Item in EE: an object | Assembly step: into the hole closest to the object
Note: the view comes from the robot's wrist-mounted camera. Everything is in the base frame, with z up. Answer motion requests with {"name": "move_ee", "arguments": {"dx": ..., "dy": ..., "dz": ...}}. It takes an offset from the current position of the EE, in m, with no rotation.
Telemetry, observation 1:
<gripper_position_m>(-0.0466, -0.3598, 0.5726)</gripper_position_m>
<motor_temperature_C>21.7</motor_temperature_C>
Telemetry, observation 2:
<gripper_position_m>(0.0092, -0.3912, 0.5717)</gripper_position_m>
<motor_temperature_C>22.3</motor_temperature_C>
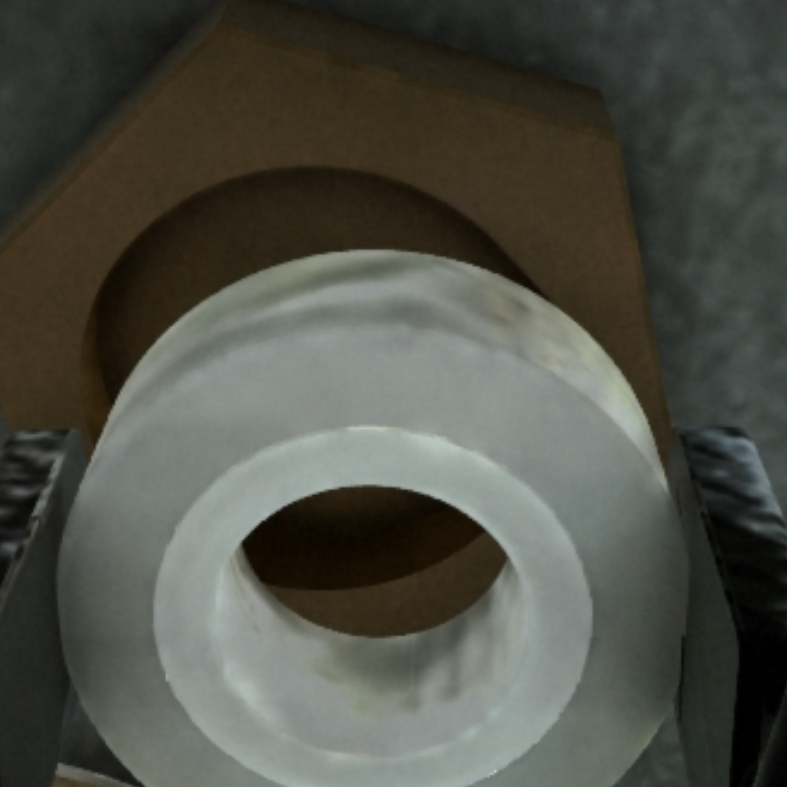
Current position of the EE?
(0.0092, -0.3912, 0.5717)
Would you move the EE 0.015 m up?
{"name": "move_ee", "arguments": {"dx": 0.0000, "dy": 0.0000, "dz": 0.0150}}
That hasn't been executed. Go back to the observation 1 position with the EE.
{"name": "move_ee", "arguments": {"dx": -0.0558, "dy": 0.0314, "dz": 0.0009}}
